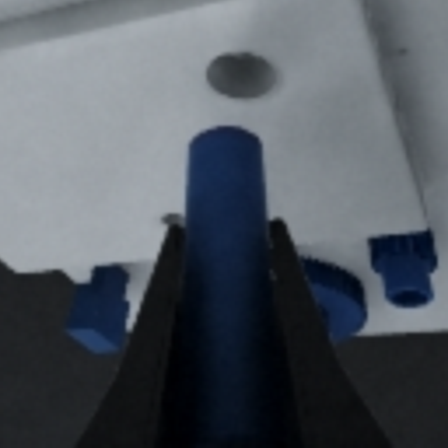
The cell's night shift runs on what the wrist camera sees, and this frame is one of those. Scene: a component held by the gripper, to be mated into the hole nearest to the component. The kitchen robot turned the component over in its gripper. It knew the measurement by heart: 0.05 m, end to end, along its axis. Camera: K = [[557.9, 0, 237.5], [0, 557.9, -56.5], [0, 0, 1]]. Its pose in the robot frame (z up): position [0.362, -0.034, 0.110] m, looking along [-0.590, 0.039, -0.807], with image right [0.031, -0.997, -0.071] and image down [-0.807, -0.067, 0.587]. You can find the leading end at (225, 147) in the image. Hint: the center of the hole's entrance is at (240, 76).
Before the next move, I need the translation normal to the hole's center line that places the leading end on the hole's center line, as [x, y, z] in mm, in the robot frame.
[0.0, -2.0, 0.0]

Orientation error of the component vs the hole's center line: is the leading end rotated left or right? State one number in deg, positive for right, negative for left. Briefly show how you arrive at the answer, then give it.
Leading end at (225, 147)
30 mm back along its center line: (229, 302)
If it were straight, that would be at (209, 303)
The difference has a component of 20.1 px right
At about 5.9 px/mm, that's 20.1 / 5.9 = 3.4 mm
Its back end leans asin(3.4 / 30) = 7° that way, so its leading end points left
=> -7

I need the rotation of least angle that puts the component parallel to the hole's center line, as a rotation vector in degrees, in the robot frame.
[-7, -1, 0]

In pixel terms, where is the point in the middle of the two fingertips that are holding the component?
(232, 246)

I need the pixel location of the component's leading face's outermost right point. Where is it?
(262, 148)

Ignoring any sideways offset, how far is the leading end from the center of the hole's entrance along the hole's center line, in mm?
19.7 mm

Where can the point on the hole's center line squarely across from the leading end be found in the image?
(234, 148)

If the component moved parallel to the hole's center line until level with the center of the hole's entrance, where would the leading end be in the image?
(232, 76)

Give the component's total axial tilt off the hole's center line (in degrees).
7 deg
